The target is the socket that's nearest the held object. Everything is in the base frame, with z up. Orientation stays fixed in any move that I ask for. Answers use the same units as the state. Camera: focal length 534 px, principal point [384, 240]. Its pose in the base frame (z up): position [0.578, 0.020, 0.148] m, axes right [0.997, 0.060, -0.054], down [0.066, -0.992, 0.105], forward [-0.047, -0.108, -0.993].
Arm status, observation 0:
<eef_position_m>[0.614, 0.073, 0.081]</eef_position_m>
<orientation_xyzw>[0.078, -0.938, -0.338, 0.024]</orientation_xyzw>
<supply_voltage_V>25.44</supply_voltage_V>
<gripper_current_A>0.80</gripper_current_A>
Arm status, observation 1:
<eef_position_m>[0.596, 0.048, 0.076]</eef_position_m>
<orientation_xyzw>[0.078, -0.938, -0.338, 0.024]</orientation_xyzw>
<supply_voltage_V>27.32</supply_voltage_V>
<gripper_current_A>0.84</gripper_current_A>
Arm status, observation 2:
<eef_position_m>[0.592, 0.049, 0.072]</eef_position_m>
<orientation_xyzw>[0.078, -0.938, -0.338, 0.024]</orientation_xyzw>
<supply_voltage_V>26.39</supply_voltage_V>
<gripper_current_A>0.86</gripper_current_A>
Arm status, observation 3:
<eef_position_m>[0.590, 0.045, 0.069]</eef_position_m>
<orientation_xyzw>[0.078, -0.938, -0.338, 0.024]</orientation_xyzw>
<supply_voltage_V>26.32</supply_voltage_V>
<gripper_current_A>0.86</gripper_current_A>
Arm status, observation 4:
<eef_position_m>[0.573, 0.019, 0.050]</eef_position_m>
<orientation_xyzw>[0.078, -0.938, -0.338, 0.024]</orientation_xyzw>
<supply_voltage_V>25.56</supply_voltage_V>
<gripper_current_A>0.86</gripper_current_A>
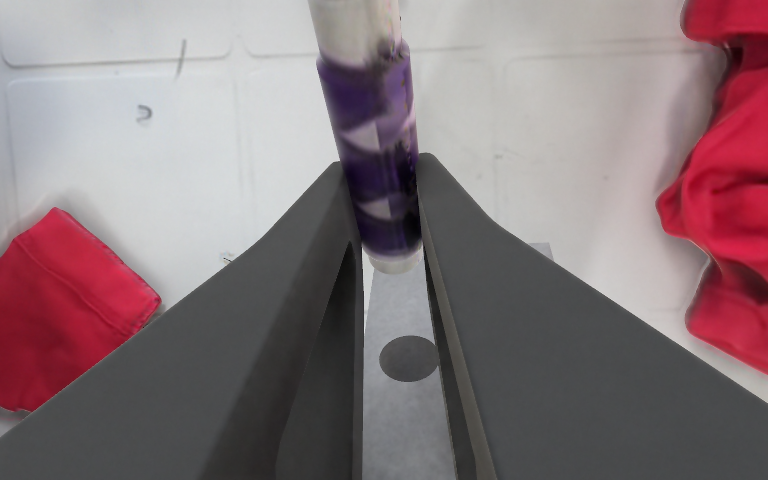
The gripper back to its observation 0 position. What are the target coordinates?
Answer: [0.614, 0.073, 0.081]

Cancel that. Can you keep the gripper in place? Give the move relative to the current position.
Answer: [0.000, 0.000, 0.000]

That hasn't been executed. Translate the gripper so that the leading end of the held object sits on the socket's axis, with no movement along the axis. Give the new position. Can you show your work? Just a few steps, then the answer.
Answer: Now at [0.573, 0.019, 0.050]
Move by [0.001, -0.001, 0.002]
x: 0.573 + 0.001 = 0.574
y: 0.019 - 0.001 = 0.018
z: 0.050 + 0.002 = 0.052
=> [0.574, 0.018, 0.052]
